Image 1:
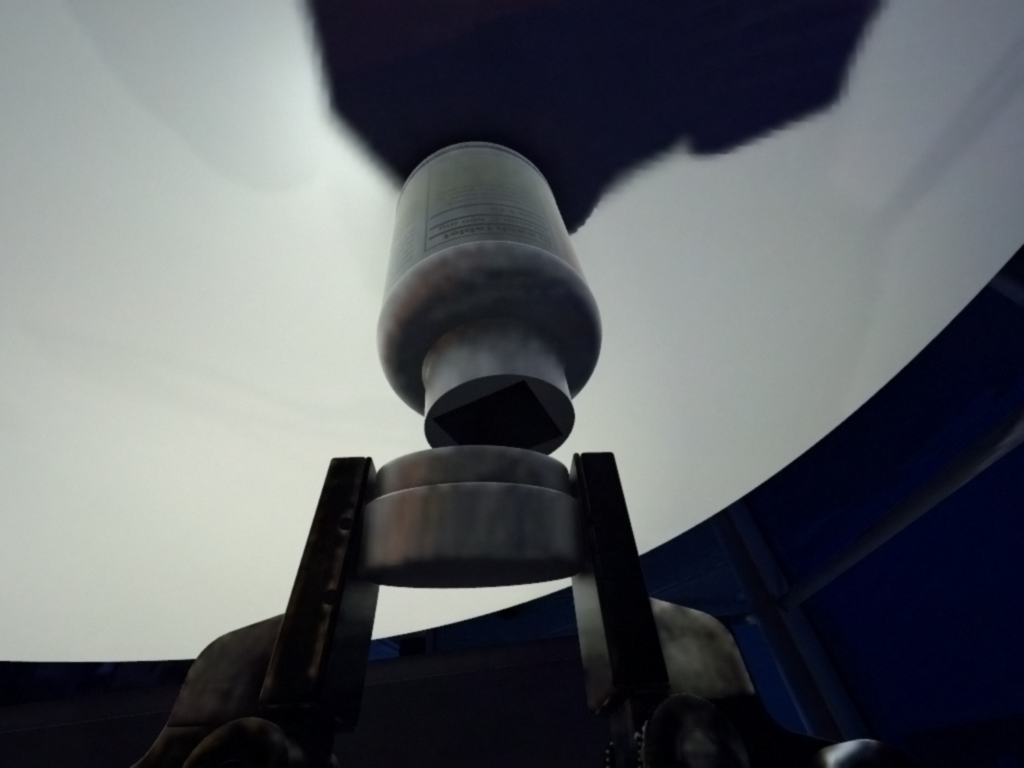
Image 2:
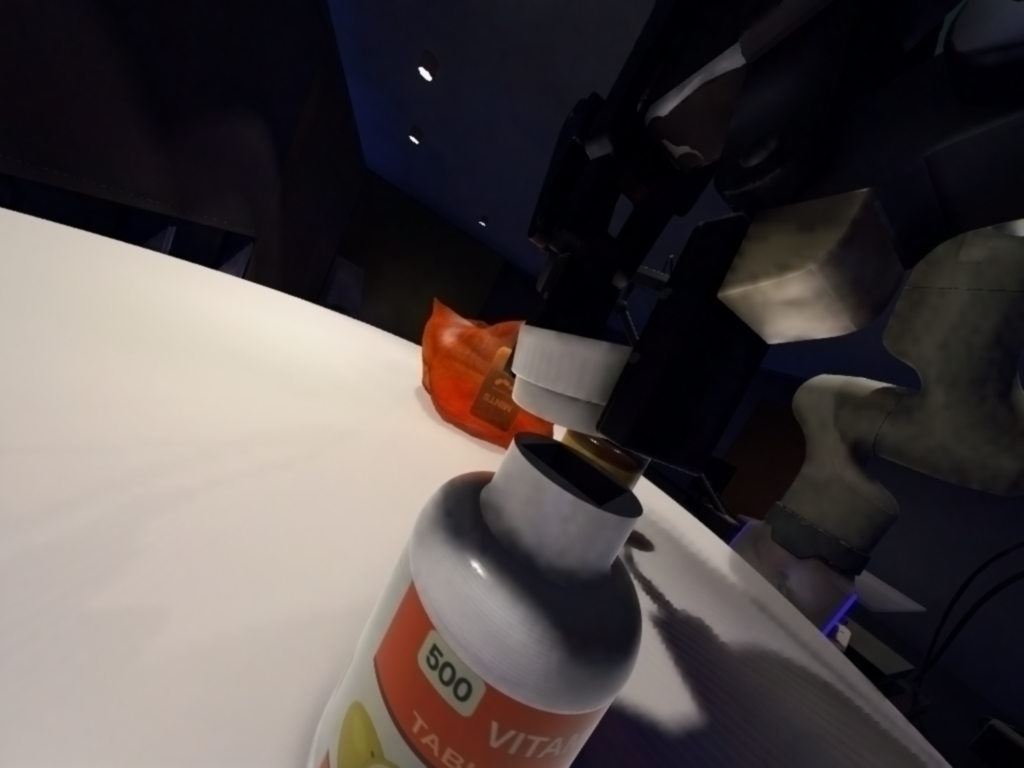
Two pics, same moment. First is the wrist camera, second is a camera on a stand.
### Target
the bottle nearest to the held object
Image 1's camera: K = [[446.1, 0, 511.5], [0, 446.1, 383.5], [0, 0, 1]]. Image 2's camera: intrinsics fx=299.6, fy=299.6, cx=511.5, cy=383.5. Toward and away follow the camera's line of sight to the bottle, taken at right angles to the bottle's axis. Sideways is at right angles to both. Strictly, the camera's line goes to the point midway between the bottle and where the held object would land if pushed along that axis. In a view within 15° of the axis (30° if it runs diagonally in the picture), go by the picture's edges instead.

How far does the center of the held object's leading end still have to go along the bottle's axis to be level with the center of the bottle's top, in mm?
12 mm
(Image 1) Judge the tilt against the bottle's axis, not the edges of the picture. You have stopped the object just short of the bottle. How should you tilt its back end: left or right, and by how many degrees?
Right, 4°
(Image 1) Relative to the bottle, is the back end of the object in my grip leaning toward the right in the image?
No
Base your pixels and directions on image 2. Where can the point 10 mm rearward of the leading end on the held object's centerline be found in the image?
x=595, y=370
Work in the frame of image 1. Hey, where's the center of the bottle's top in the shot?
x=500, y=427
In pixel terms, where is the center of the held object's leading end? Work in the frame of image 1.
x=474, y=481
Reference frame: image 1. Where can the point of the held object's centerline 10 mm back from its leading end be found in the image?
x=474, y=534
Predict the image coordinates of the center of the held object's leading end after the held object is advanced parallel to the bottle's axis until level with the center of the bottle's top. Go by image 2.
x=561, y=453
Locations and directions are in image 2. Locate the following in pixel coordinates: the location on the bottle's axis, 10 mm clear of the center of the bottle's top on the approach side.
x=596, y=430
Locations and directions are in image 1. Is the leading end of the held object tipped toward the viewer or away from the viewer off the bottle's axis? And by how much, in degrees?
Toward, 14 deg
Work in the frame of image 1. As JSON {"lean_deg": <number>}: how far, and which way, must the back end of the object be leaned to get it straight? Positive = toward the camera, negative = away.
{"lean_deg": 14}
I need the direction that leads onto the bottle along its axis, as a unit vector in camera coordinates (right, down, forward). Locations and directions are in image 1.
[-0.11, -0.71, 0.69]
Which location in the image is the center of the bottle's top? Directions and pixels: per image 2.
x=576, y=468
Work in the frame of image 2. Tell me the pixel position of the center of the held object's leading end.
x=585, y=410
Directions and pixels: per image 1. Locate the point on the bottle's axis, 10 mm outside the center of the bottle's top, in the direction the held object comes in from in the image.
x=505, y=467
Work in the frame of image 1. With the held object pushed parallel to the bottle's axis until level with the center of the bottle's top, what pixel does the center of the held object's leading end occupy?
x=471, y=430
